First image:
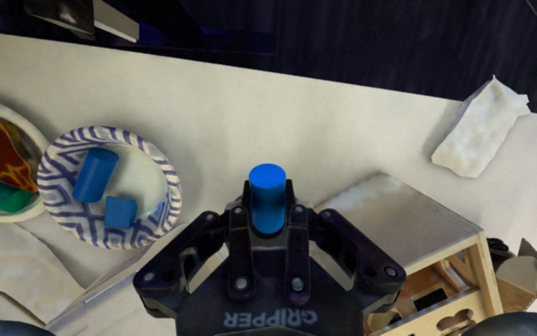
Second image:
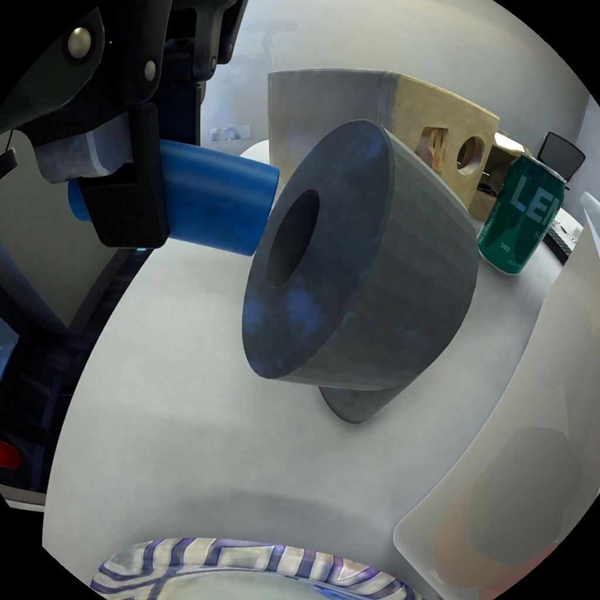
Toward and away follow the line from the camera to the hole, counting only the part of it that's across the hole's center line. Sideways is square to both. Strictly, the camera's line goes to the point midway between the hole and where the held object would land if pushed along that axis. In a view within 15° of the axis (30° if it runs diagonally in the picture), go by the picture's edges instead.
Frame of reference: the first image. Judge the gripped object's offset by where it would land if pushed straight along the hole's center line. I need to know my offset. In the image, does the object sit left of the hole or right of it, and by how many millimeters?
Right of it, 1.9 mm

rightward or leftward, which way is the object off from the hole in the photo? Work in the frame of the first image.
rightward

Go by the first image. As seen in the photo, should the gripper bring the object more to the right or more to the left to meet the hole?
It should bring it more to the left.

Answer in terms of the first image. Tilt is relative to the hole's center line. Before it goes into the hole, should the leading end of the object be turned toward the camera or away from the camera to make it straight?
away

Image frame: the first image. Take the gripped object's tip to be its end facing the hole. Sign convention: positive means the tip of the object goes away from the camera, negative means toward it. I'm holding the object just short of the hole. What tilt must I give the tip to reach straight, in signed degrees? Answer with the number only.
7

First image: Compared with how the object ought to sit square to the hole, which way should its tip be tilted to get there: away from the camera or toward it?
Away from the camera

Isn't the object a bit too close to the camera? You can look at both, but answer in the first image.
Yes
